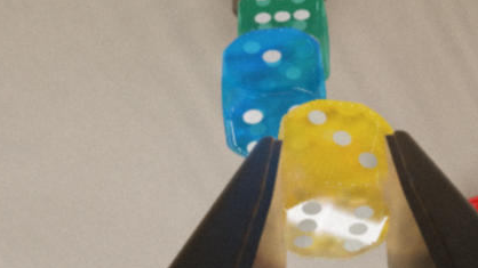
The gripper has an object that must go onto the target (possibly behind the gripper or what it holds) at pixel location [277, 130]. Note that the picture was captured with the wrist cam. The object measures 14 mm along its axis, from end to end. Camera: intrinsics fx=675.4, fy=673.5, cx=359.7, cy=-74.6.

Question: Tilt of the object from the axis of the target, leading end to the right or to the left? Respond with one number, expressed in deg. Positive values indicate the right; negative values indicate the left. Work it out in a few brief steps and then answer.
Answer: Leading end at (330, 134)
10 mm back along its center line: (332, 197)
If it were straight, that would be at (339, 197)
The difference has a component of 7.2 px to the left
At about 8.32 px/mm, that's 7.2 / 8.32 = 0.9 mm
Its rear end leans asin(0.9 / 10) = 5° that way, so its leading end points to the right
Final answer: 5
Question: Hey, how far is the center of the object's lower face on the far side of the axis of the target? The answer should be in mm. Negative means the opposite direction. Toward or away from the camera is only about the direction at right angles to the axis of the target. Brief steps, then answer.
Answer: Leading end at (330, 134), target at (277, 130)
Gap along the axis ≈ 2.2 mm
Pushed straight on, it lands at (328, 122)
Its miss has a component of 1.0 px nearer to the camera
Scale that way ≈ 5.21 px/mm
Offset = 1.0 / 5.21 = 0.2 mm
Final answer: -0.2
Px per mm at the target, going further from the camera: 5.2
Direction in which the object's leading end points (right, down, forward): [-0.06, -0.50, 0.86]
